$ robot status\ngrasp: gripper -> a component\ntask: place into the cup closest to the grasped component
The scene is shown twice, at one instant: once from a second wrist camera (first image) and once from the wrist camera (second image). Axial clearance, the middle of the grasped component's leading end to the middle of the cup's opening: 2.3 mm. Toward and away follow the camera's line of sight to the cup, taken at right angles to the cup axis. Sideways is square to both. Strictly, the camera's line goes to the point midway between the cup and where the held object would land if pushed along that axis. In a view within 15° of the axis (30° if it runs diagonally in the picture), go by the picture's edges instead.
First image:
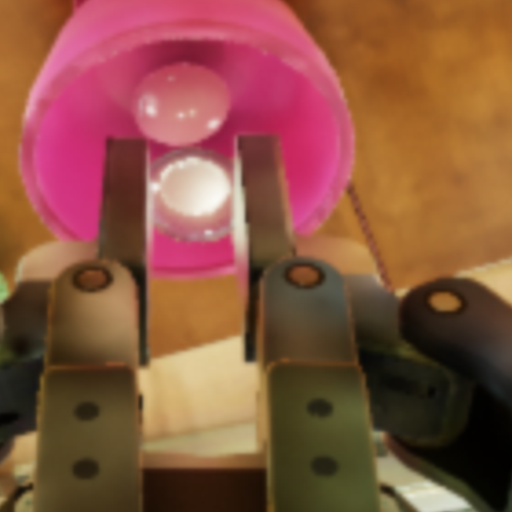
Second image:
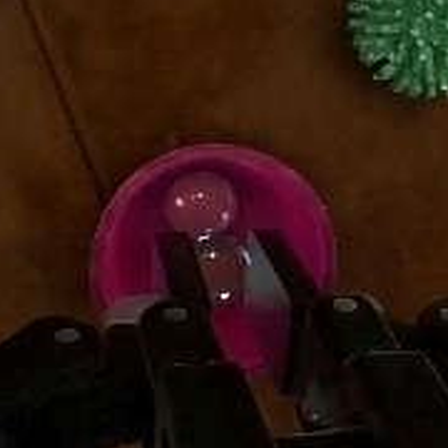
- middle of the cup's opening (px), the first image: x=187, y=166
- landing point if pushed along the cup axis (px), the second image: x=211, y=260
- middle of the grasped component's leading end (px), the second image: x=213, y=263
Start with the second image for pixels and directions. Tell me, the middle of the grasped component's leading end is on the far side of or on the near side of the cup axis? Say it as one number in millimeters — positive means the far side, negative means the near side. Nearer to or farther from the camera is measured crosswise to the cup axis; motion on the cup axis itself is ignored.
-3
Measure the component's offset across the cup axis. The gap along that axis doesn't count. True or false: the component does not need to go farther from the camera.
False
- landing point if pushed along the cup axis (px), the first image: x=194, y=179
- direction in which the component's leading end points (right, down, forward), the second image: [-0.01, -0.34, 0.94]
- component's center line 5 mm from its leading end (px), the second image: x=217, y=274
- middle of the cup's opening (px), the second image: x=216, y=272
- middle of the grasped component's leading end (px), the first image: x=194, y=187
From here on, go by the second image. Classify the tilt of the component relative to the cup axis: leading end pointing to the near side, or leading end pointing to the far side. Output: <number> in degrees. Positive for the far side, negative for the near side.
-12
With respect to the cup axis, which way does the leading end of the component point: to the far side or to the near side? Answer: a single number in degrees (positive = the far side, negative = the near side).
-12
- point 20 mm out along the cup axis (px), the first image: x=193, y=247
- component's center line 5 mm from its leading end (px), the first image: x=195, y=202
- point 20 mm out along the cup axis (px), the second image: x=229, y=300
